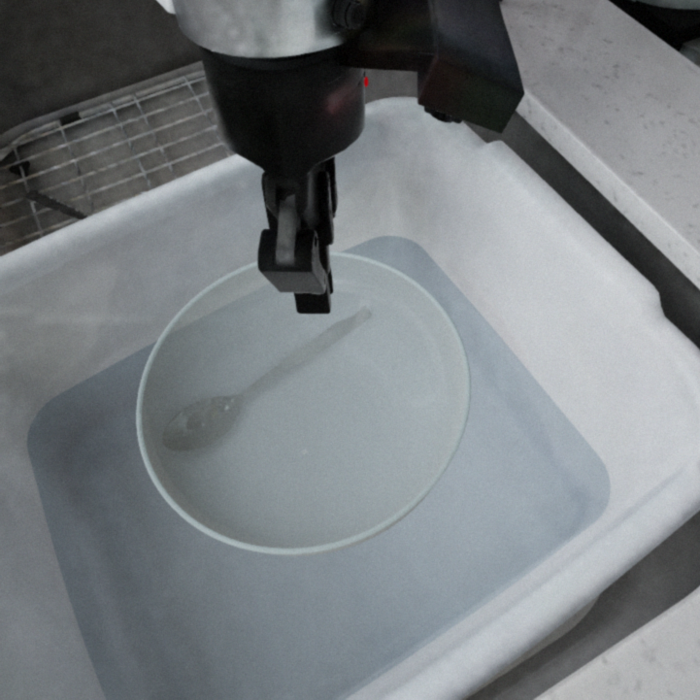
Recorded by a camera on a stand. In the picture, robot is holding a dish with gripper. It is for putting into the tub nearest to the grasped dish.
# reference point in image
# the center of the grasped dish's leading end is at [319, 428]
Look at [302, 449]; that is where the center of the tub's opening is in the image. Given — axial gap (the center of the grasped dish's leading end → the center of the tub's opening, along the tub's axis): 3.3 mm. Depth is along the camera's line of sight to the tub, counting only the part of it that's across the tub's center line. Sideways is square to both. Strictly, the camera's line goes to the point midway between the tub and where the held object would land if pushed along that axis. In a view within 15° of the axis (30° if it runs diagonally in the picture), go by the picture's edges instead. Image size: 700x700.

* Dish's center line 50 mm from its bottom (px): [306, 394]
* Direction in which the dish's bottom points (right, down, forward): [0.07, 0.53, 0.84]
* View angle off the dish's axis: 25°
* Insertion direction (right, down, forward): [0.05, 0.53, 0.84]
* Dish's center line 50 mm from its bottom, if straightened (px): [308, 393]
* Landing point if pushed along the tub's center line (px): [320, 430]
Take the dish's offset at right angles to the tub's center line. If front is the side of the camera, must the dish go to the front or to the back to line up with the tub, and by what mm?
To the front, 8 mm.
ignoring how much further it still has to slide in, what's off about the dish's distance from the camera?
it's too far
